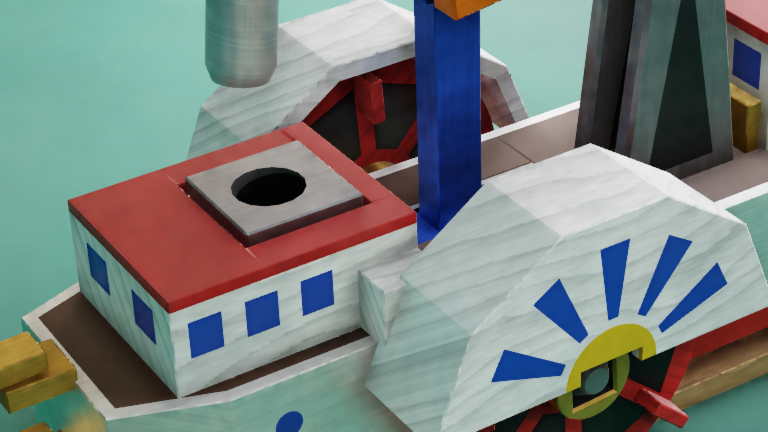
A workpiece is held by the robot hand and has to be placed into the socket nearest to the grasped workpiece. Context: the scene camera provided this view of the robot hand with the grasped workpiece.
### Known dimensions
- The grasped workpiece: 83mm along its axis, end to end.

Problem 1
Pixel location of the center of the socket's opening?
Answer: [268, 186]

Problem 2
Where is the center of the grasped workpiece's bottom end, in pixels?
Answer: [240, 78]

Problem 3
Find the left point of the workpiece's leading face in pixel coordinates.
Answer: [207, 77]

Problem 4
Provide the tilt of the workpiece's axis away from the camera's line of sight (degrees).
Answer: 71

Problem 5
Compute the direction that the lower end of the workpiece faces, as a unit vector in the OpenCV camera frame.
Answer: [-0.05, 0.92, 0.38]

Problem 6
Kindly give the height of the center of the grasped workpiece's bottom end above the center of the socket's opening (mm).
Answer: 19.8

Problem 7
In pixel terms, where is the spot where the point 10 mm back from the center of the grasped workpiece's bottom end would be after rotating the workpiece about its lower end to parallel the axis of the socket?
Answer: [236, 32]

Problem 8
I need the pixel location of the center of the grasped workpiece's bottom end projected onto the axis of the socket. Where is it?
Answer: [261, 97]

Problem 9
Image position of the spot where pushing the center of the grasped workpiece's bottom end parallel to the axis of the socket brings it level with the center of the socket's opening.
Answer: [248, 166]

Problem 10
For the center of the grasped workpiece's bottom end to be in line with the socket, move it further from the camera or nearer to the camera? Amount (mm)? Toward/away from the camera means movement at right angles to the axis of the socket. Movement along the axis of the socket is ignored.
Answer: 8.5 mm nearer

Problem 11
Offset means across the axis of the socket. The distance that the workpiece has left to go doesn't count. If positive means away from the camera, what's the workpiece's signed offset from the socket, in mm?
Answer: +8.5 mm

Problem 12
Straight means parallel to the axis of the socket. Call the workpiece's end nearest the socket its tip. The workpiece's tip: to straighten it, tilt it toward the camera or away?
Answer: Away, by 9°.

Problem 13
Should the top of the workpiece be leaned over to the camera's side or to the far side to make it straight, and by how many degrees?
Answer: To the camera's side, 9 degrees.

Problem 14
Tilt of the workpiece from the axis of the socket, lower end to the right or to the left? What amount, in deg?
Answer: 6 deg left

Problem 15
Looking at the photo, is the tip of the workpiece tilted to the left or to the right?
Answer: To the left.
